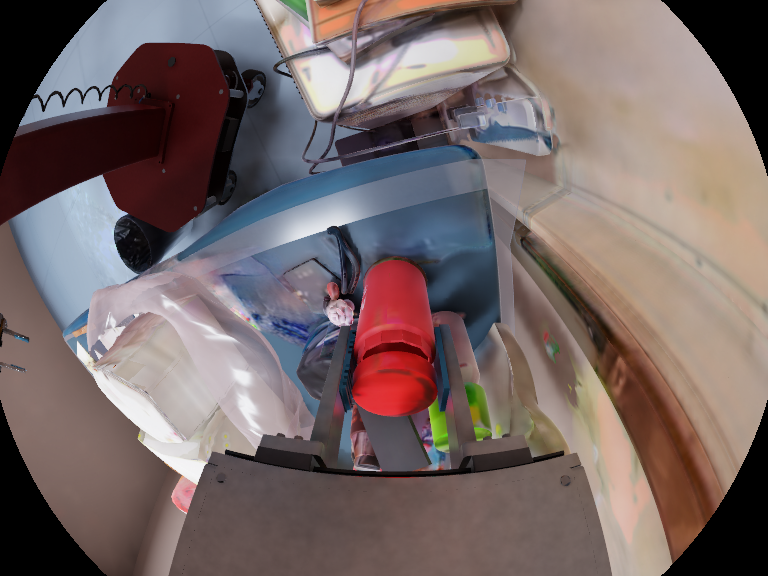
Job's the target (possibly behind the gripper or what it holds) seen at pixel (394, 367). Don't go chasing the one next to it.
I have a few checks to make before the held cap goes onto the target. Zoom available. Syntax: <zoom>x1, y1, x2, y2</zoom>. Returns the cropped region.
<zoom>330, 280, 490, 440</zoom>
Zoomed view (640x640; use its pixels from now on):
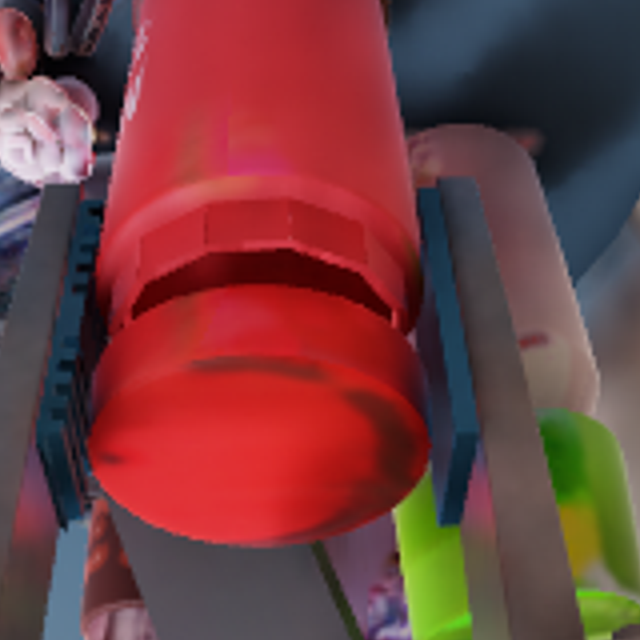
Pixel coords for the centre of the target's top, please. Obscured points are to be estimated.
(259,348)
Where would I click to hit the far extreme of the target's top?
(258,437)
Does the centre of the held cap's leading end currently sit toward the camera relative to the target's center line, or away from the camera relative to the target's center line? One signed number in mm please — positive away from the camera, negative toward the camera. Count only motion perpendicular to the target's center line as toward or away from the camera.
+9.4
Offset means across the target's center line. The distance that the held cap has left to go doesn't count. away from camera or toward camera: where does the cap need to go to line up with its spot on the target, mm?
toward camera, 9.4 mm
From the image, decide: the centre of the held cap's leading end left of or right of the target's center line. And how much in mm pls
Right, 0.1 mm
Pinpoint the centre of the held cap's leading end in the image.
(260,395)
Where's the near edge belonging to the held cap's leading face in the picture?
(261,280)
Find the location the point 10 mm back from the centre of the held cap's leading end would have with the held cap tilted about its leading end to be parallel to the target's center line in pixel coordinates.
(259,451)
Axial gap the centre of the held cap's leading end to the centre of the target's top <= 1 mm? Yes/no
Yes
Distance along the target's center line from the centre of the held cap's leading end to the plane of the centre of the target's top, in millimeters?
0.8 mm
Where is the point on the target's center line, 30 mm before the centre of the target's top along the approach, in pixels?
(257,533)
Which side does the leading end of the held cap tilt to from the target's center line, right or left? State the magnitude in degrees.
0°
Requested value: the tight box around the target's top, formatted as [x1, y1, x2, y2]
[109, 240, 408, 436]
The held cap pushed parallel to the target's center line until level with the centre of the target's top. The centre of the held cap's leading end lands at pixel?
(260,391)
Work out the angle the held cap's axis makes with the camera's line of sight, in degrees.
52°
